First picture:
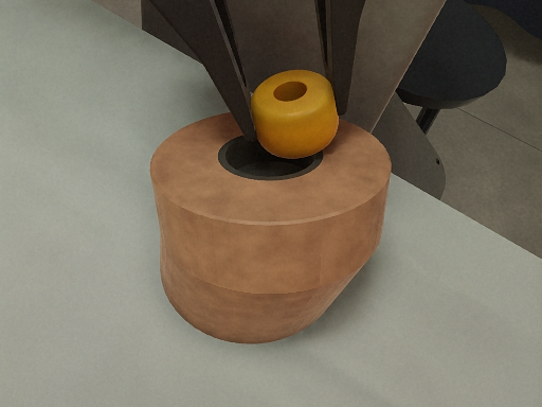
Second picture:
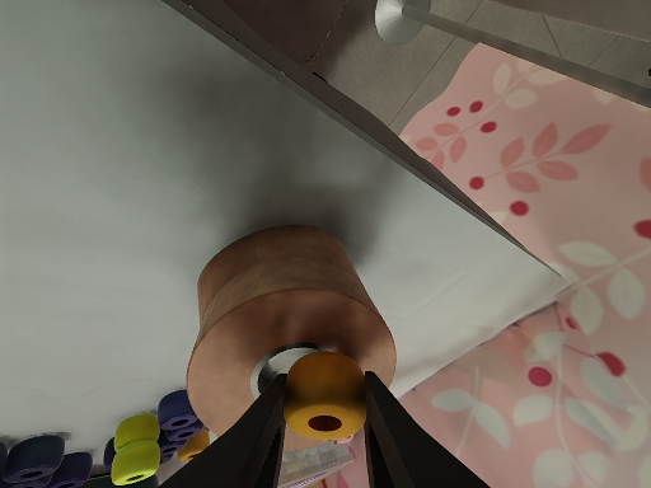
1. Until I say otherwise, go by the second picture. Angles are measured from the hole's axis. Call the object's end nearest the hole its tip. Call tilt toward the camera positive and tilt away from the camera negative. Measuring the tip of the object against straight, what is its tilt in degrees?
+12.0°

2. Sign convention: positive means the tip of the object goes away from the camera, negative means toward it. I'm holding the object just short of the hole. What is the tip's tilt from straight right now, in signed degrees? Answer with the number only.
-12.0

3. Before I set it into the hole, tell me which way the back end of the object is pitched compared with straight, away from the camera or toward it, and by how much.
Away from the camera by 12.0°

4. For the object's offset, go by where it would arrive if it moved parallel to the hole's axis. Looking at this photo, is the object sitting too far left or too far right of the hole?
It's sitting too far right.

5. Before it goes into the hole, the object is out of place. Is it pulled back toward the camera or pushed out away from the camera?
Pulled back

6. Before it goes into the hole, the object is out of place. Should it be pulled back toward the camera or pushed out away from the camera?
Pushed out

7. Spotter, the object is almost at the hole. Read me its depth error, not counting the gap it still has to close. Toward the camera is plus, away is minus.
+5.0 mm

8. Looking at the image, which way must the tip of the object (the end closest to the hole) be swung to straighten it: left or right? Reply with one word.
left

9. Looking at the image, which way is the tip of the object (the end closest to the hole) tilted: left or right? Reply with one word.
right
